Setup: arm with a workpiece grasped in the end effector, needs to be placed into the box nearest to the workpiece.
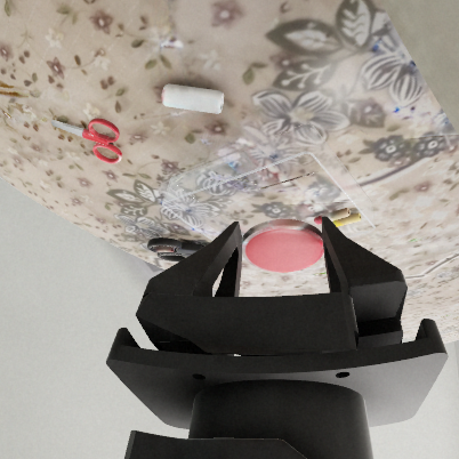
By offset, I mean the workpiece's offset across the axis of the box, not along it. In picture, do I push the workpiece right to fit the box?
No
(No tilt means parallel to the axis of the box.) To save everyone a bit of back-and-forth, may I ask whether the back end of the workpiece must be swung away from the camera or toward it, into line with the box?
Away
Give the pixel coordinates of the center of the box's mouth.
[268, 220]
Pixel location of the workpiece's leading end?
[283, 244]
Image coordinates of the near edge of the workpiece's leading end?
[285, 217]
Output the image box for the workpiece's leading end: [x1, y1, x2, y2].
[241, 217, 324, 265]
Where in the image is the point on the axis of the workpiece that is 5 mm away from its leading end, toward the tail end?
[283, 251]
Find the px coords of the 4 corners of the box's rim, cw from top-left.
[161, 204], [308, 152], [375, 229], [244, 260]
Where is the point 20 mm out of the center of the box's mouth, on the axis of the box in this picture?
[265, 250]
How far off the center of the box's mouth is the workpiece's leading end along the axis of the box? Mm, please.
15.4 mm
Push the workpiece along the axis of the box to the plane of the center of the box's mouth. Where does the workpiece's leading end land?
[284, 221]
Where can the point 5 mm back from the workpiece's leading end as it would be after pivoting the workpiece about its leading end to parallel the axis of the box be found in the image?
[282, 251]
